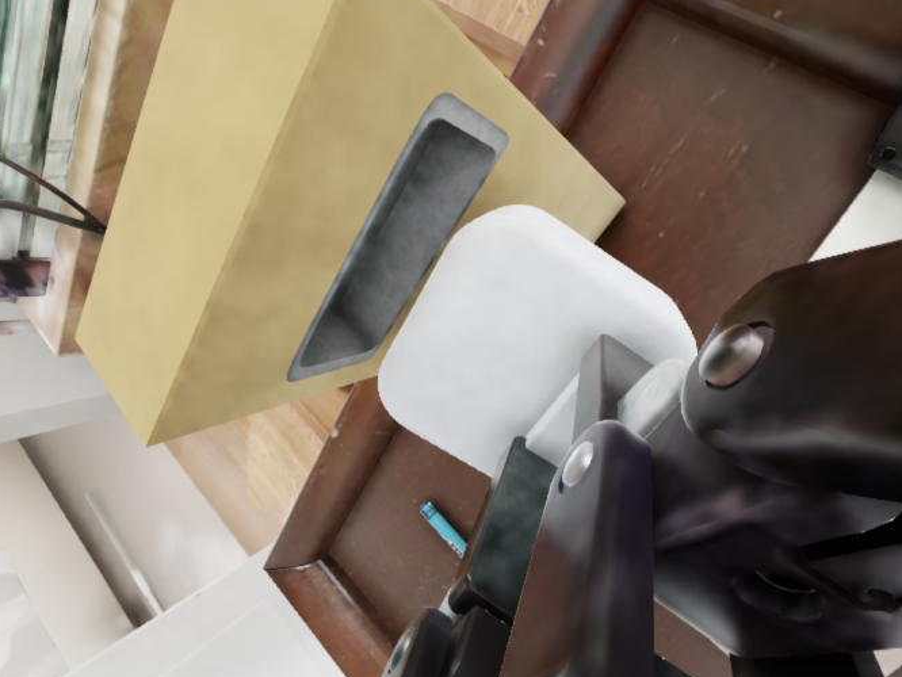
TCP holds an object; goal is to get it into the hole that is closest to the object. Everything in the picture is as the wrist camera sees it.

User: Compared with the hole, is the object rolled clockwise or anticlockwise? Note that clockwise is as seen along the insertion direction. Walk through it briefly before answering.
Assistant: Across its leading end, its midline runs from (388, 360) to (473, 213)
Matched to the hole, that would run from (386, 362) to (475, 212)
So it's rolled about 2° anticlockwise
Answer: Anticlockwise

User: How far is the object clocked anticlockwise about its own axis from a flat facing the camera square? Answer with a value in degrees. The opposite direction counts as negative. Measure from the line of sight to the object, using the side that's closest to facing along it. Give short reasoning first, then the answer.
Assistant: Across its leading end, its midline runs from (388, 360) to (473, 213)
Square to the camera, that would run from (373, 371) to (480, 217)
So it's rolled about 26° anticlockwise
Answer: 26

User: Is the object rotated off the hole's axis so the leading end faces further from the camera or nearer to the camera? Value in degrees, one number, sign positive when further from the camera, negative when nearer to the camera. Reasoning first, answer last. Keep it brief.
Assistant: If it were straight, the object would be seen about 64° from end-on
It's seen about 81° from end-on
Its back end leans 81 - 64 = 17° further from the camera, so its leading end points nearer to the camera
Answer: -17

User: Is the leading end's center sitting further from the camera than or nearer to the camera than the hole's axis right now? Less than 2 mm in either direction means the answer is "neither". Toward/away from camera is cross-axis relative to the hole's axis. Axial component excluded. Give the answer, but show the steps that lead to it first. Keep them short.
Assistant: Leading end at (427, 293), hole at (395, 260)
Gap along the axis ≈ 9.9 mm
Pushed straight in, it lands at (400, 266)
Its miss has a component of 8.6 px further from the camera
Scale that way ≈ 2.29 px/mm
Offset = 8.6 / 2.29 = 3.8 mm
Answer: Further

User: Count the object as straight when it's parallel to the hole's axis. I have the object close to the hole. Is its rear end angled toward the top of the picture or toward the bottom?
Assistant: Top

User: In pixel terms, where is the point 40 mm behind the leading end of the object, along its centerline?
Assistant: (567, 386)

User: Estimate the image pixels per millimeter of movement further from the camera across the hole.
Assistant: 2.4

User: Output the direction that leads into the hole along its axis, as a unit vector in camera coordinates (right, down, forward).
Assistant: [-0.71, -0.65, 0.26]

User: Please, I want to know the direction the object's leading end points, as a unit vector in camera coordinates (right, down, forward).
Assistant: [-0.83, -0.56, -0.05]

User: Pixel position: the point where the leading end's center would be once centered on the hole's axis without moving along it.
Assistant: (423, 287)
